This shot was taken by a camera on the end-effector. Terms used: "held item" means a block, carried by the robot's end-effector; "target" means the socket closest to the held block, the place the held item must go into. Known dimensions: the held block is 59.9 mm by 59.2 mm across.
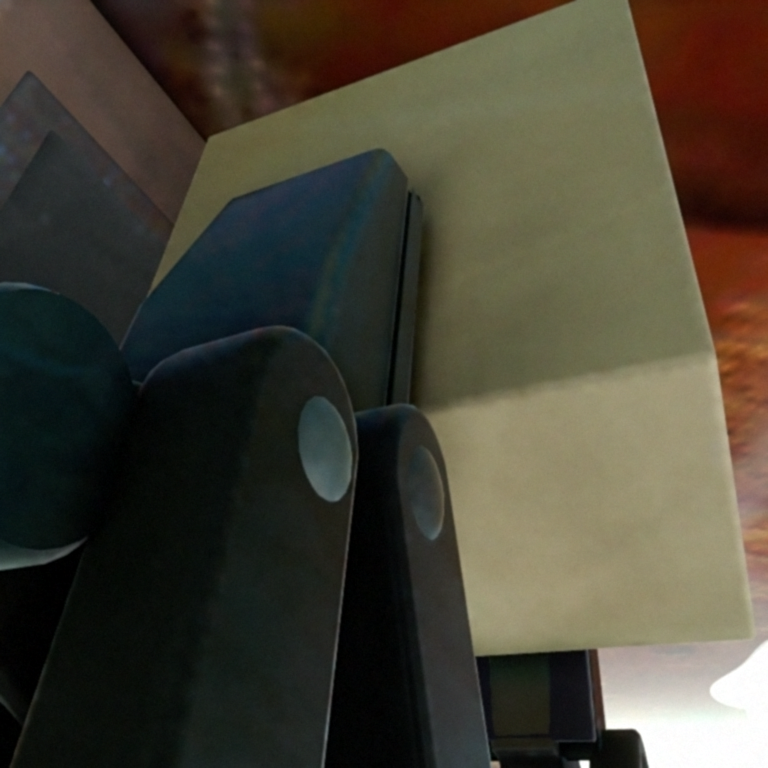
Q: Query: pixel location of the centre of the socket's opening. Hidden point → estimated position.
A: (156, 407)
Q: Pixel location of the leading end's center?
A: (274, 407)
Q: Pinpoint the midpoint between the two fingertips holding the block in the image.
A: (446, 362)
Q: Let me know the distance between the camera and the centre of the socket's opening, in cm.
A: 11.0 cm
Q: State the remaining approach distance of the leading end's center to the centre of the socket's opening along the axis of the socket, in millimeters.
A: 10 mm
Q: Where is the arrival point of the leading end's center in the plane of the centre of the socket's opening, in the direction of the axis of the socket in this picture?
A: (224, 427)
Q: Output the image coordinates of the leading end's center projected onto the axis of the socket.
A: (210, 383)
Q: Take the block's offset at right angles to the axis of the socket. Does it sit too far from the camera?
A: Yes.
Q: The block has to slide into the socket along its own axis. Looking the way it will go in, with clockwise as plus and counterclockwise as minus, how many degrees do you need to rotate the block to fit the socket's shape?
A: +3°
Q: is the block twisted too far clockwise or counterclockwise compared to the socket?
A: counterclockwise
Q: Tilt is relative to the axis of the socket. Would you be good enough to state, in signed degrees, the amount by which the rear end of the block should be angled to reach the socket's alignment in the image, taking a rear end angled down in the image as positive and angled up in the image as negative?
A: -10°
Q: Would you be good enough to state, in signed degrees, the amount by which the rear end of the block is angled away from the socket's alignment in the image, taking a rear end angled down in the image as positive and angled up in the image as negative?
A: +10°
